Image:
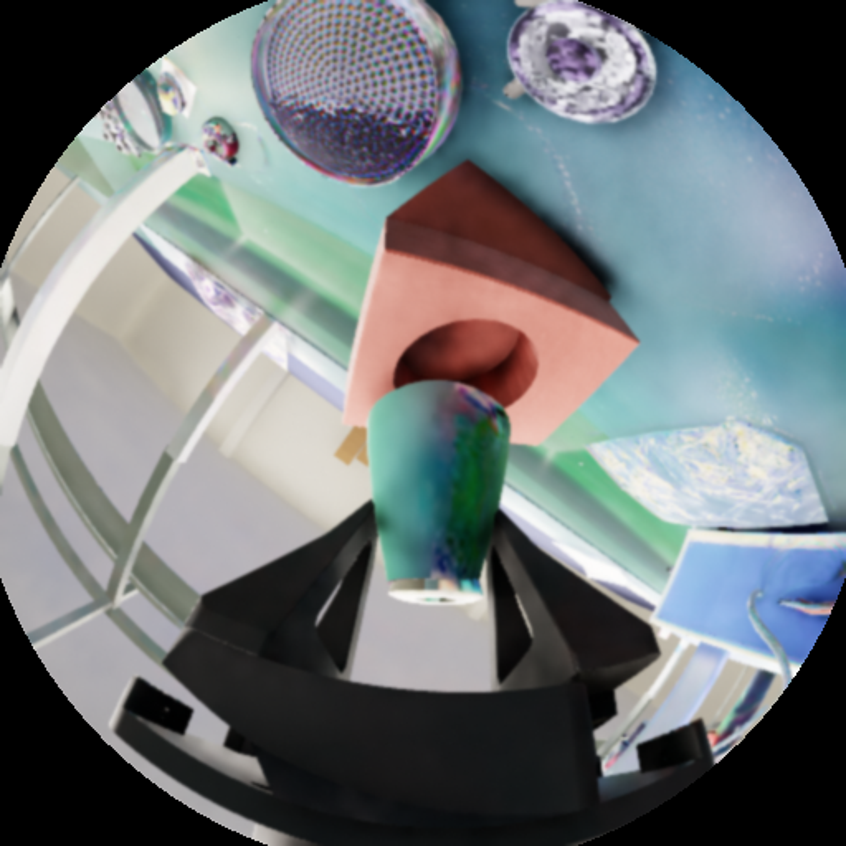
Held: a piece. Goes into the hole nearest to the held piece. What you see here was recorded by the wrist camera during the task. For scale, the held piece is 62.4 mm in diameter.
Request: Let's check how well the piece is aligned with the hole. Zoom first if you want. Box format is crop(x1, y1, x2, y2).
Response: crop(130, 170, 620, 660)
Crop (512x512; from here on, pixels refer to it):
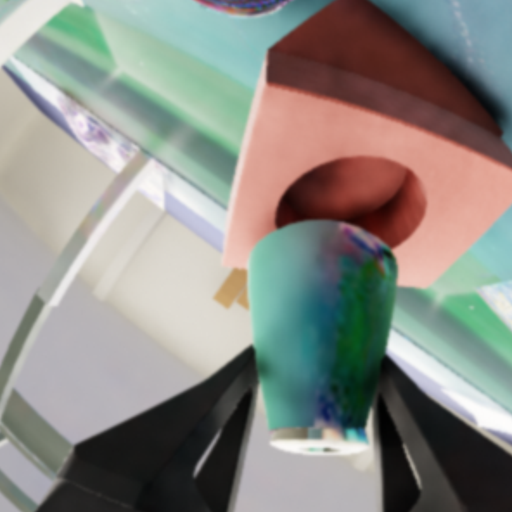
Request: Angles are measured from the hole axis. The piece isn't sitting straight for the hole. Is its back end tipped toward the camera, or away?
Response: Toward
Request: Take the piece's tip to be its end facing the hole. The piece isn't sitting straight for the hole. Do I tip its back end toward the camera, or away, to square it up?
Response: Away
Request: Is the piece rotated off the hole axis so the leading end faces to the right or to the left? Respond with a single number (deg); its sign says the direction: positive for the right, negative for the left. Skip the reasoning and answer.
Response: 7.2
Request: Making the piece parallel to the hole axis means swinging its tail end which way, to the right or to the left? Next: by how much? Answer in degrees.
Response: Right, 7.2°
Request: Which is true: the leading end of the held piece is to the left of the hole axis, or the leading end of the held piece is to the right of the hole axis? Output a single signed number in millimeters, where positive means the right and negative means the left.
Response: -16.5
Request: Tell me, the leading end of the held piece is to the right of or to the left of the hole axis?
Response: Left
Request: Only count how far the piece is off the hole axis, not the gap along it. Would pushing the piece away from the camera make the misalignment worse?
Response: Yes
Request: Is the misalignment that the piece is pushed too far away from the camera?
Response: Yes
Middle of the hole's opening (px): x=353, y=218
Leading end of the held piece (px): x=322, y=269
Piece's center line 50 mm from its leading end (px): x=317, y=384
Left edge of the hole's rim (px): x=277, y=232
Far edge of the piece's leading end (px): x=331, y=306
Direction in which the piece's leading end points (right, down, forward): [0.06, -0.77, 0.64]
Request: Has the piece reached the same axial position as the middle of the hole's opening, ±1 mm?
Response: No
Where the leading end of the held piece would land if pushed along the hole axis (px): x=318, y=243
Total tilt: 9.6°
